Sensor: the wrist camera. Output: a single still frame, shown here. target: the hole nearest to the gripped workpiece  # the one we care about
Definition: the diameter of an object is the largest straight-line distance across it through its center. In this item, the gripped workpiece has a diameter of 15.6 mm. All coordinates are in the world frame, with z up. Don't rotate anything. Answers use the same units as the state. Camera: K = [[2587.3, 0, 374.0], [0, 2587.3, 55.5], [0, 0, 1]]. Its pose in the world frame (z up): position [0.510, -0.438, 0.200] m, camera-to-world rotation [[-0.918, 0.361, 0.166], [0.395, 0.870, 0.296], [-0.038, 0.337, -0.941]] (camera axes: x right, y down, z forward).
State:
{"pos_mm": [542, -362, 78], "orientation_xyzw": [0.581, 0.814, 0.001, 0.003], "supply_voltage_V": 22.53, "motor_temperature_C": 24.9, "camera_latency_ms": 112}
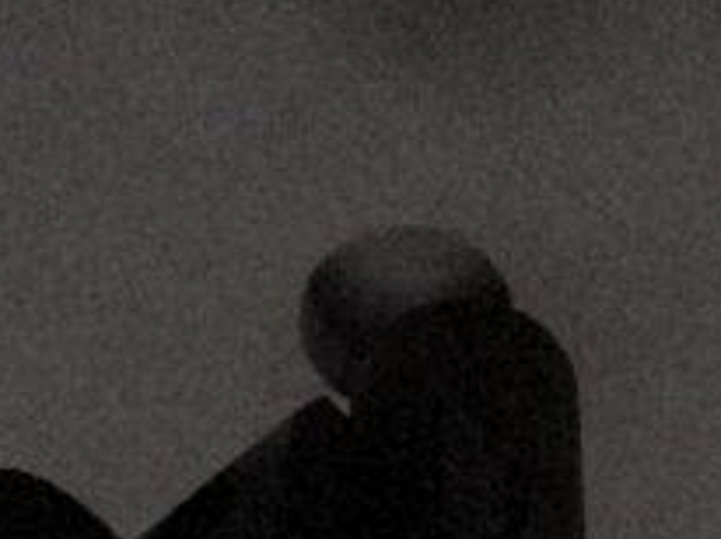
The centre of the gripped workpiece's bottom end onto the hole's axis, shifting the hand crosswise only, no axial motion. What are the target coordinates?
[549, -358, 78]
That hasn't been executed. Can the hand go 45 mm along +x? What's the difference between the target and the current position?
[45, 0, 0]
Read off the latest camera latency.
112 ms
